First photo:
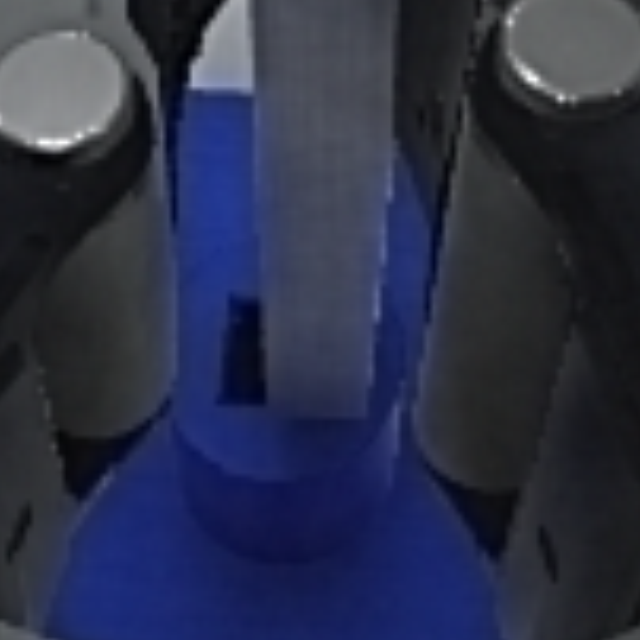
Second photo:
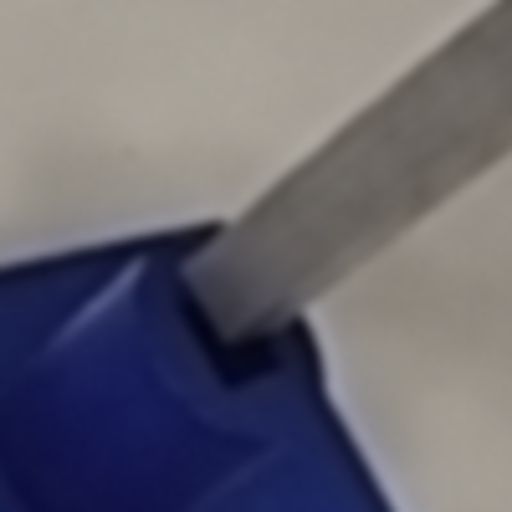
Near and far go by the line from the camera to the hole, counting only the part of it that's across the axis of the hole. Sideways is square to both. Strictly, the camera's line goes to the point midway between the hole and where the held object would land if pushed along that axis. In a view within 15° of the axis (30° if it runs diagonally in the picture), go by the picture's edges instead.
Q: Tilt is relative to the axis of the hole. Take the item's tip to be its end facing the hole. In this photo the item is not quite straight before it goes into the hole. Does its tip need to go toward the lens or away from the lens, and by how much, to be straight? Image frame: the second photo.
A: Away from the lens, 2°
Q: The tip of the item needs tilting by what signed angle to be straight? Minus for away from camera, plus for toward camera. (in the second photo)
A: -2°
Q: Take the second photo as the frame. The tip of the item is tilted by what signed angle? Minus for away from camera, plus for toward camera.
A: +2°
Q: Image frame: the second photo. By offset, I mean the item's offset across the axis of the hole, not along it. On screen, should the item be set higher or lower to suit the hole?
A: lower
